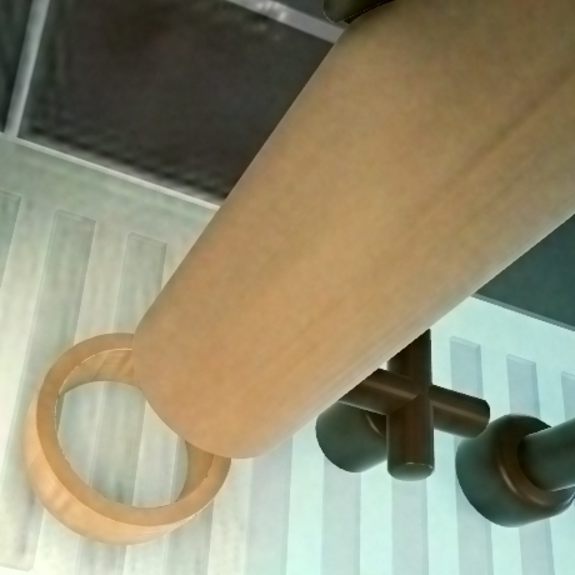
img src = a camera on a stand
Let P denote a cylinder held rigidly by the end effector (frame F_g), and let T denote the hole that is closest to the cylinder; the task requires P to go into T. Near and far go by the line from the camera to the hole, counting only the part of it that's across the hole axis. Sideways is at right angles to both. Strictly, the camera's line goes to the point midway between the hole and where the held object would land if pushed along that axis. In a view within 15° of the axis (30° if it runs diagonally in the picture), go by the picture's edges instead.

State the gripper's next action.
Swing the cylinder's tail end 9 degrees toward the viewer, pivoting on its leading end. Move the cylinder 0.4 cm to the left. Then guide it straight in.
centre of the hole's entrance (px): (138, 425)
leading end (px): (215, 376)
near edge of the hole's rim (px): (85, 482)
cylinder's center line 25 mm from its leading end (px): (316, 269)
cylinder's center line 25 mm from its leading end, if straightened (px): (302, 286)
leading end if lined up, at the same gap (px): (200, 355)
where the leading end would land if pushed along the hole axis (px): (151, 442)
